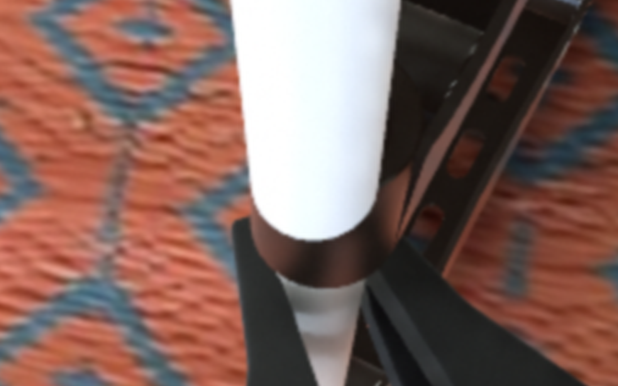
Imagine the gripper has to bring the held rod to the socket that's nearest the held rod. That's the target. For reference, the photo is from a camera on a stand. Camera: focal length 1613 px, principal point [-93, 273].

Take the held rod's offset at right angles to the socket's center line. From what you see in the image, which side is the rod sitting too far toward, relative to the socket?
The left

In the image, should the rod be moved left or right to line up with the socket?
Right

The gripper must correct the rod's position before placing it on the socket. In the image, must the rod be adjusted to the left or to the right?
To the right

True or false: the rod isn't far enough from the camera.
True

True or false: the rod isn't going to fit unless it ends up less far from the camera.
False

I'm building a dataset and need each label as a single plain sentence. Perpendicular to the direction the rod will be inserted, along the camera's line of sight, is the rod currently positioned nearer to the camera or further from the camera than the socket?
It is positioned nearer to the camera.
